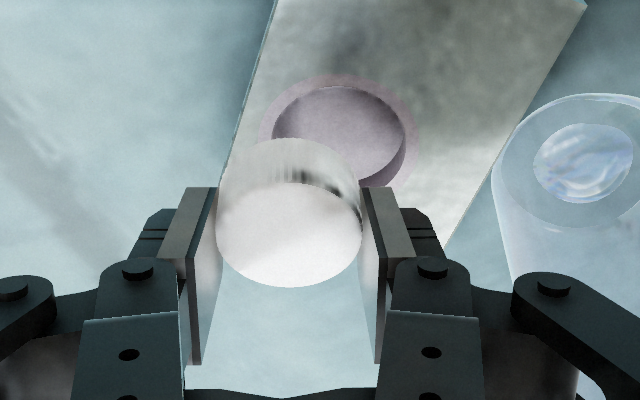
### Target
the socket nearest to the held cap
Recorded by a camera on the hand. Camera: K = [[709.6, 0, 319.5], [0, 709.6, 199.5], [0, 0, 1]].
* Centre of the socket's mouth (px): (338, 147)
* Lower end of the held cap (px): (289, 190)
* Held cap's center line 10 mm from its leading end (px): (289, 220)
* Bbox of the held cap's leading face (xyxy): [220, 134, 359, 240]
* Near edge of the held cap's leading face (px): (293, 134)
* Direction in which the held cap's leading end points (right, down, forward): [-0.02, -0.66, 0.75]
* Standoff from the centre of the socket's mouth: 30 mm
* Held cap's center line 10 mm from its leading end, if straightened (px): (286, 217)
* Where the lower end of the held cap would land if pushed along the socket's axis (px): (298, 124)
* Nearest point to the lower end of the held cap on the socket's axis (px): (335, 215)
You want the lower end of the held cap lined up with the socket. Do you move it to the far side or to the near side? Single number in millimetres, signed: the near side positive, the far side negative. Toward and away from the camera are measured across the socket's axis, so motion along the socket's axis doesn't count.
-6
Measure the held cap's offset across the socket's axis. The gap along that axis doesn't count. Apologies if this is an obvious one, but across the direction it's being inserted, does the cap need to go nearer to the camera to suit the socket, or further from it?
further
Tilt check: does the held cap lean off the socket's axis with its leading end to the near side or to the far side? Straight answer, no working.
Near side
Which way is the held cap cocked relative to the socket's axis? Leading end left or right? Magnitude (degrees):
4.0 degrees left
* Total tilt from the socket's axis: 6.1 degrees
